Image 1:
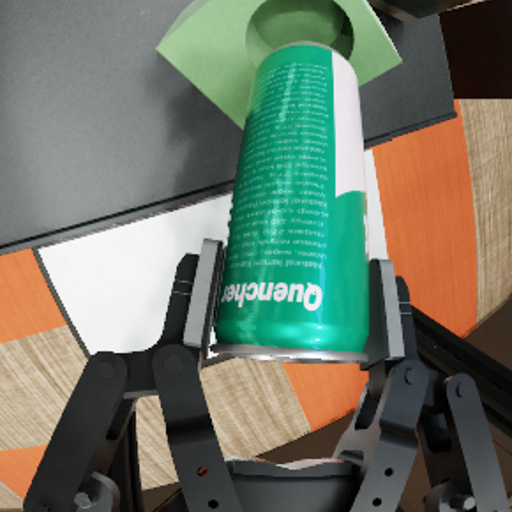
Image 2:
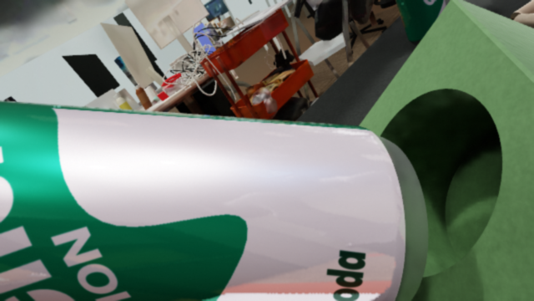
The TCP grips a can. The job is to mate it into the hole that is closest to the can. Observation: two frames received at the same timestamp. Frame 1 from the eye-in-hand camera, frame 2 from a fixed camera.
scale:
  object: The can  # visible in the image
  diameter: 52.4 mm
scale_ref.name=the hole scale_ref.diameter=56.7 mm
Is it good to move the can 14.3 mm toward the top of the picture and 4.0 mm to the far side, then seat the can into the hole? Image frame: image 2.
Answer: No. Tilt the can's rear end 11.5° toward the top of the picture and 2.4° to the near side, pivoting on its leading end. Then make that move, and push it straight in.
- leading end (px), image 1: (305, 76)
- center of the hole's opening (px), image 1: (299, 41)
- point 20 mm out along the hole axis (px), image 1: (300, 59)
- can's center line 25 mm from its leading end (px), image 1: (304, 112)
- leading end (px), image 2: (375, 219)
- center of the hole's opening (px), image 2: (411, 178)
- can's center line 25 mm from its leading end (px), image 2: (290, 216)
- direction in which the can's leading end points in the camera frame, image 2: [0.99, 0.06, 0.12]
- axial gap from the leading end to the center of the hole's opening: 11.2 mm
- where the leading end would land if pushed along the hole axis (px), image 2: (409, 227)
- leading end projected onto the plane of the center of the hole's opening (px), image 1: (305, 66)
